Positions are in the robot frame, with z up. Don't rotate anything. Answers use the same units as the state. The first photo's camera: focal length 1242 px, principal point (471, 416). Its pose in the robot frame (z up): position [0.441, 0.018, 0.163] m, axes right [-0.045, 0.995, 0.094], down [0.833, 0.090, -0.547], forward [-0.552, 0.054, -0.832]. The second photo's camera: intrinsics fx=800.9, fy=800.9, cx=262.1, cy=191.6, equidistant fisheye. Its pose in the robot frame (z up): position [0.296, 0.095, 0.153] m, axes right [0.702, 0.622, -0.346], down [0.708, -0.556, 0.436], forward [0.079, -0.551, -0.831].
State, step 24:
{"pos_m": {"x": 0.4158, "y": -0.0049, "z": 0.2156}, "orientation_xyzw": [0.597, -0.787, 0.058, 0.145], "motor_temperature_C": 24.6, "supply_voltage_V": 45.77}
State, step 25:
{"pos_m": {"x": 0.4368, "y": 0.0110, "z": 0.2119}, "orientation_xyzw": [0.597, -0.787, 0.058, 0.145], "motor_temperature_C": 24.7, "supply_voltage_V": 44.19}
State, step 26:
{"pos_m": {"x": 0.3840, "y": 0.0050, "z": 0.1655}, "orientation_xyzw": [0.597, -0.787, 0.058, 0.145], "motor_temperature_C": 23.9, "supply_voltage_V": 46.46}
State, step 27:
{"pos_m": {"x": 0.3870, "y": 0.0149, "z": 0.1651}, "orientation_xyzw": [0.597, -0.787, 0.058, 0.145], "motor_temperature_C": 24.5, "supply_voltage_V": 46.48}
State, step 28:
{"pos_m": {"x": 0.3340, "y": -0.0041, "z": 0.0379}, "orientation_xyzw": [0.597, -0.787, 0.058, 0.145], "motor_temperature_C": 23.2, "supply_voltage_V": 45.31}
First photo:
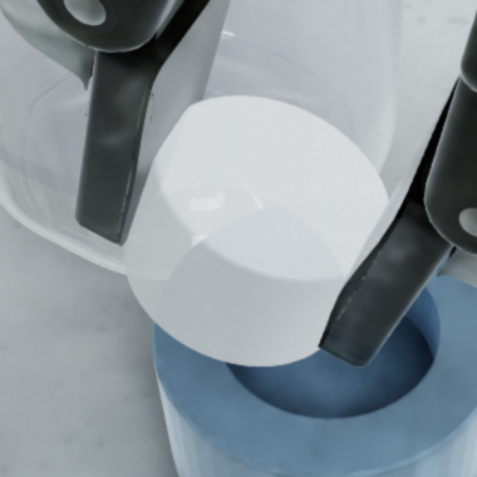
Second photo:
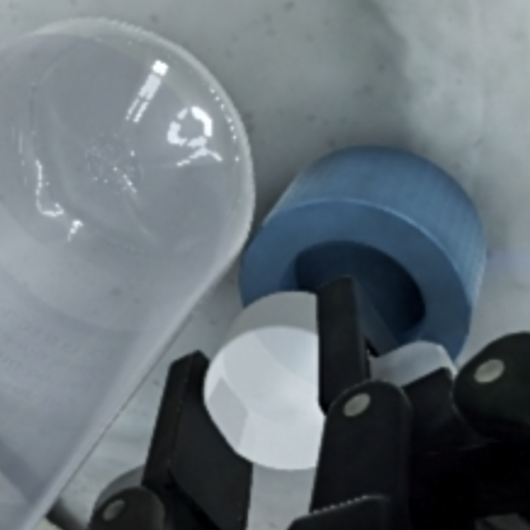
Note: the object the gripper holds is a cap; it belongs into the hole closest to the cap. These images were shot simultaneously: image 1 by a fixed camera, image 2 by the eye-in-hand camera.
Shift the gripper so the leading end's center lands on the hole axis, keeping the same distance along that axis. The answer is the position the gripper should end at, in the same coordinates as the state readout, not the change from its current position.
{"x": 0.3341, "y": 0.0078, "z": 0.0379}
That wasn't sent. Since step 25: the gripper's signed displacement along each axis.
{"x": -0.1028, "y": -0.0151, "z": -0.1740}
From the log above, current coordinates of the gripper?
{"x": 0.3340, "y": -0.0041, "z": 0.0379}
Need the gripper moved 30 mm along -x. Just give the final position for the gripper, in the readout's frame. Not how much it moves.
{"x": 0.3040, "y": -0.0041, "z": 0.0379}
